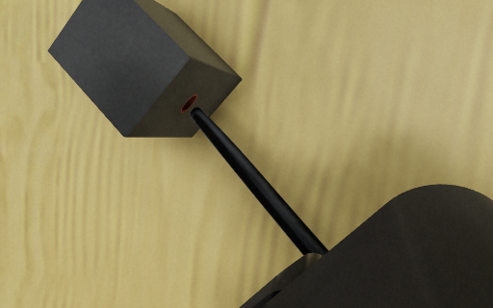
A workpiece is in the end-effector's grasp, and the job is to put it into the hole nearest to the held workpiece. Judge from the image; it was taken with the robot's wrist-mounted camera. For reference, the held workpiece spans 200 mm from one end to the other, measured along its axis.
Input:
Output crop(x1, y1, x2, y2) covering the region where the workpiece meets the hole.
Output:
crop(140, 40, 290, 190)
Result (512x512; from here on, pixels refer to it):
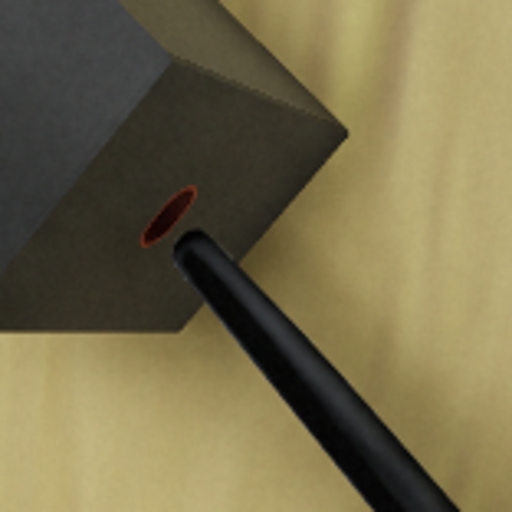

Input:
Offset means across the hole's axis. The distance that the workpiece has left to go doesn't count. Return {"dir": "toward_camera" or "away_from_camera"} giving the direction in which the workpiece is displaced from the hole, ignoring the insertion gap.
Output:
{"dir": "toward_camera"}

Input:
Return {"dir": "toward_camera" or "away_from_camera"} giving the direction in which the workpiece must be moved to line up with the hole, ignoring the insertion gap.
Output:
{"dir": "away_from_camera"}

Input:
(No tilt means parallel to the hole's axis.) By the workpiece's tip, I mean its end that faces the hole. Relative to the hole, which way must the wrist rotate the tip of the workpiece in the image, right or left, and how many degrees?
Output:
Left, 3 degrees

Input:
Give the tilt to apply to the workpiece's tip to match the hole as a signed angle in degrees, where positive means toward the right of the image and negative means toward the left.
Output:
-3°

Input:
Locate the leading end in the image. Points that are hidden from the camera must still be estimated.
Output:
(181, 237)

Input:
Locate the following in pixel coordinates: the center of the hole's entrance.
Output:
(168, 216)

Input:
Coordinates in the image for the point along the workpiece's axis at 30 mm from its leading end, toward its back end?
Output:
(377, 471)

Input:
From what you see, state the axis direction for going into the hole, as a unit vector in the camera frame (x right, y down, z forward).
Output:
[-0.68, -0.71, 0.20]

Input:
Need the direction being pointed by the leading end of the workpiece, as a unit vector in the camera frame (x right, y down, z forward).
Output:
[-0.63, -0.74, 0.22]

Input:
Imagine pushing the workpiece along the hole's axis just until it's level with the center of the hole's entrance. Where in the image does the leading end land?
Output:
(143, 197)

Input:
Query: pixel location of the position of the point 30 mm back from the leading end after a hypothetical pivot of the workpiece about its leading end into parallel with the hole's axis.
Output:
(392, 459)
